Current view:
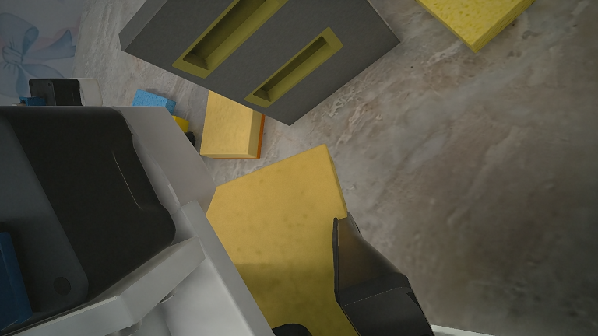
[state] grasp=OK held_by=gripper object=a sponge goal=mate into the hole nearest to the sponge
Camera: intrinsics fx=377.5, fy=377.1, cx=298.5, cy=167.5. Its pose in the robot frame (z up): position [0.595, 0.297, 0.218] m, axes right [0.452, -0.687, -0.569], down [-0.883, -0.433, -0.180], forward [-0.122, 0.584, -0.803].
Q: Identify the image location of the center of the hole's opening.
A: (230,31)
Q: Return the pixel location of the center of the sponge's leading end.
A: (269,174)
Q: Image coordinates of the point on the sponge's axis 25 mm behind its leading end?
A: (279,218)
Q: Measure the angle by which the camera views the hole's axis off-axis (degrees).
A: 43
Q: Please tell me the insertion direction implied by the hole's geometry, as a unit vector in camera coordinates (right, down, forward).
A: [-0.33, -0.84, 0.43]
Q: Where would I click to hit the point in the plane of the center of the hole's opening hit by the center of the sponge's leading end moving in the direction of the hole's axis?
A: (220,37)
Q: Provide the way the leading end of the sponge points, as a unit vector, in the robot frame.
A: [0.61, 0.79, -0.04]
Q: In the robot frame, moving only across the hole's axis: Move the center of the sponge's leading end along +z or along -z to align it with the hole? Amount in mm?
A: 2 mm -z
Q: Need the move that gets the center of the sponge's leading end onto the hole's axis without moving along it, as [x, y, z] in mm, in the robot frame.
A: [6.3, -4.1, -1.9]
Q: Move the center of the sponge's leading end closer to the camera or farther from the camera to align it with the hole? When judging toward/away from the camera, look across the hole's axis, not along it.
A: Closer
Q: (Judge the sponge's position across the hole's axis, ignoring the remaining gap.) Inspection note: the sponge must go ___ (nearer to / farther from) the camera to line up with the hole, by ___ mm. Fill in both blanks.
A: Nearer to, 2 mm
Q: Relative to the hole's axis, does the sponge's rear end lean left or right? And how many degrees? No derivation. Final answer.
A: 6° left
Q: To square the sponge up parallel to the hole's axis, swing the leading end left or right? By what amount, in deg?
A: 6° left
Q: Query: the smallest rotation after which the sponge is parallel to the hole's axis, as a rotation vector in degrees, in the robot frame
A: [2, -1, 5]
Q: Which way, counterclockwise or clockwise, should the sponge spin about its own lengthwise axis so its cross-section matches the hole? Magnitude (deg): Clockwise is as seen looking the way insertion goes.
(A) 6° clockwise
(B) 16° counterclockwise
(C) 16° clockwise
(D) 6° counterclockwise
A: B
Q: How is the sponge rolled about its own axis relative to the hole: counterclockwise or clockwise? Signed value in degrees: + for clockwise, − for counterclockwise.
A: 16
